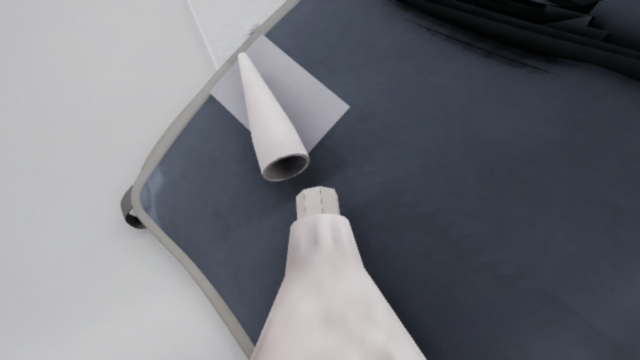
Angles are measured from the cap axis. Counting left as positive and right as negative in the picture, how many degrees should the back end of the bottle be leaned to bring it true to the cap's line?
-15.6°
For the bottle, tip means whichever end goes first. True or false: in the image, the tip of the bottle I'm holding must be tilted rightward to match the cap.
False
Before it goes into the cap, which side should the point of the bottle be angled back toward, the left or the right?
It should be angled back toward the left.
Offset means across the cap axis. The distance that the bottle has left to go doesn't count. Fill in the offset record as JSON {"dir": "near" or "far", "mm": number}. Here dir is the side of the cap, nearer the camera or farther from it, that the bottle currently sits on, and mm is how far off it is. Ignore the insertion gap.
{"dir": "near", "mm": 4}
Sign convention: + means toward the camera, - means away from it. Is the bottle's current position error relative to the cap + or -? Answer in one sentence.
The error is +.
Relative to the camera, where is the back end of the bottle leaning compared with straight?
Toward the camera
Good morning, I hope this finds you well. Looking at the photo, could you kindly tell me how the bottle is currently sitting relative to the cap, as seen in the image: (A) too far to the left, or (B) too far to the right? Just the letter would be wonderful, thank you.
B
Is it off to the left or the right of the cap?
right
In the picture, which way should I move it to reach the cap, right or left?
left
